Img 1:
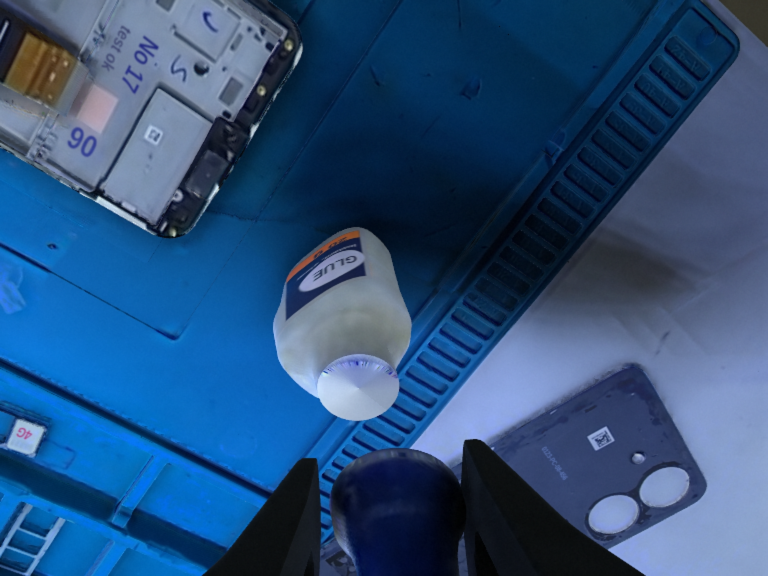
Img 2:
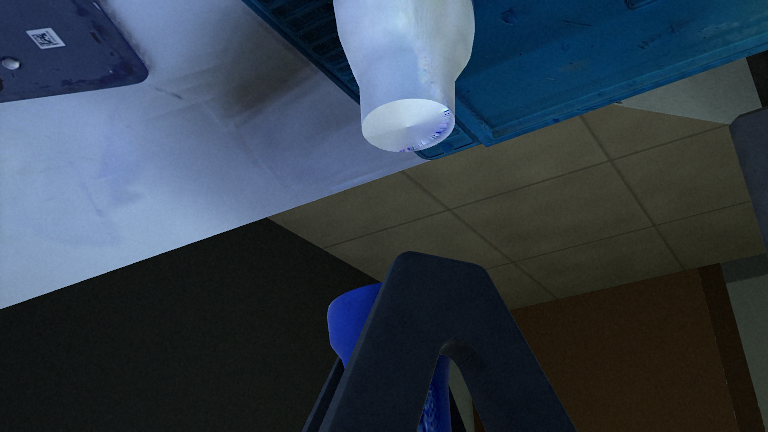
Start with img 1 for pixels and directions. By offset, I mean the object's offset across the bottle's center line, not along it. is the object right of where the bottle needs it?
yes
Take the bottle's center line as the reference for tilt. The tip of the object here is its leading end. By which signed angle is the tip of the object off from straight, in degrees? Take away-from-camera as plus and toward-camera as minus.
+3°
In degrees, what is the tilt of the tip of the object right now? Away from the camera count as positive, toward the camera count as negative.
+3°
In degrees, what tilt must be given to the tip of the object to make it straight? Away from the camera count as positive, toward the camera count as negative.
-3°
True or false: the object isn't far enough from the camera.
False
